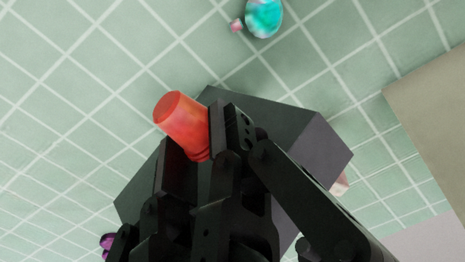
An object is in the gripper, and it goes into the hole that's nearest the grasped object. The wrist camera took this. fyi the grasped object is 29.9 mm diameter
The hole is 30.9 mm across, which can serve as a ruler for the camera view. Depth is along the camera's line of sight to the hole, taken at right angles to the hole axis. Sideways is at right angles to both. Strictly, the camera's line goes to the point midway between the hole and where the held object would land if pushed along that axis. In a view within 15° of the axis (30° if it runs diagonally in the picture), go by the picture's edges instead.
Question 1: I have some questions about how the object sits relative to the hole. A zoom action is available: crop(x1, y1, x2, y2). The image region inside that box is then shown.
crop(140, 40, 320, 220)
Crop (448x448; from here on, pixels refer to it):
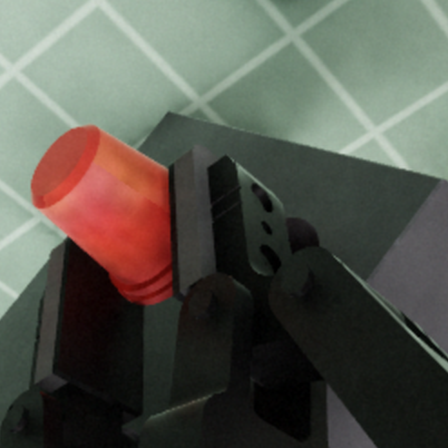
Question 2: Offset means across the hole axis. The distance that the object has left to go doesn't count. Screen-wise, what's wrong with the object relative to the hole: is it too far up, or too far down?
It's too far down on the screen.
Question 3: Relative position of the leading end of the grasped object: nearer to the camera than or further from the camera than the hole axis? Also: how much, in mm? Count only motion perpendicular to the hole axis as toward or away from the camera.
2.0 mm further
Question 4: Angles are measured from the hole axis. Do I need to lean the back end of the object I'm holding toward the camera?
No.
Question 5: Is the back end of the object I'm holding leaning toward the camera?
Yes.
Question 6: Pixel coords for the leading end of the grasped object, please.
[170, 242]
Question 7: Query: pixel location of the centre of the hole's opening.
[262, 272]
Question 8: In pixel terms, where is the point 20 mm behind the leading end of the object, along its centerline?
[102, 192]
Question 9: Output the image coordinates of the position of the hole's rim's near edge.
[295, 299]
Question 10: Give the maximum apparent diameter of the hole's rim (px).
137
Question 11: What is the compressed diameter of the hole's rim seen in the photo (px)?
77
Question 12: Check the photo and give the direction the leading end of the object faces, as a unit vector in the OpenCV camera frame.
[0.64, 0.51, 0.57]
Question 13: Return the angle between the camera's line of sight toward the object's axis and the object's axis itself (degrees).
58
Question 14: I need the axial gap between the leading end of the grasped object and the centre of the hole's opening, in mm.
21.8
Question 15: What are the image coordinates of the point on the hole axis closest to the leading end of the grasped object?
[199, 216]
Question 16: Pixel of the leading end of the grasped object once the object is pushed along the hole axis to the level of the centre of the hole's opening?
[234, 297]
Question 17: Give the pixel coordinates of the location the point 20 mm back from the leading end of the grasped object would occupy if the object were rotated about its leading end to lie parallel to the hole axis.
[103, 186]
